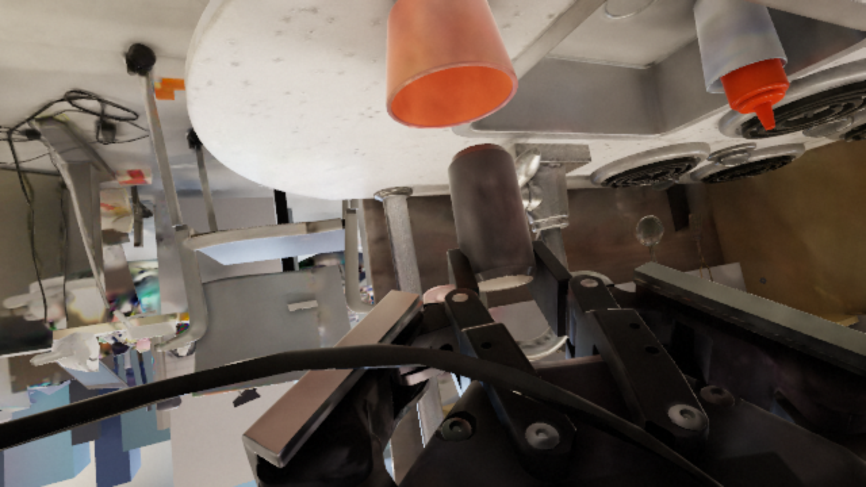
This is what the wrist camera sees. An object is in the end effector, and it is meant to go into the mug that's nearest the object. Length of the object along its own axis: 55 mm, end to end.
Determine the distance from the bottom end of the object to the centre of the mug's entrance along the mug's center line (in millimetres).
27.3 mm
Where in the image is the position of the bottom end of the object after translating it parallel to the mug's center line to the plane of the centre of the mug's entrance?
(467, 98)
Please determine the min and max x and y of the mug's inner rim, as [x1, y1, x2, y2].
[391, 66, 512, 127]
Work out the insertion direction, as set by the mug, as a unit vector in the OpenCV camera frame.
[-0.16, -0.98, 0.13]
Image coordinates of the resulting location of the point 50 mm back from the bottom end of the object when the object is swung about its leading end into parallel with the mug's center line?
(499, 275)
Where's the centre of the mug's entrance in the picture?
(452, 101)
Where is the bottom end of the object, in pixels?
(478, 158)
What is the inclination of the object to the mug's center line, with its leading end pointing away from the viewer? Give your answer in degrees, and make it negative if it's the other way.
+11
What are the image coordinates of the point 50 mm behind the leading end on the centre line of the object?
(499, 272)
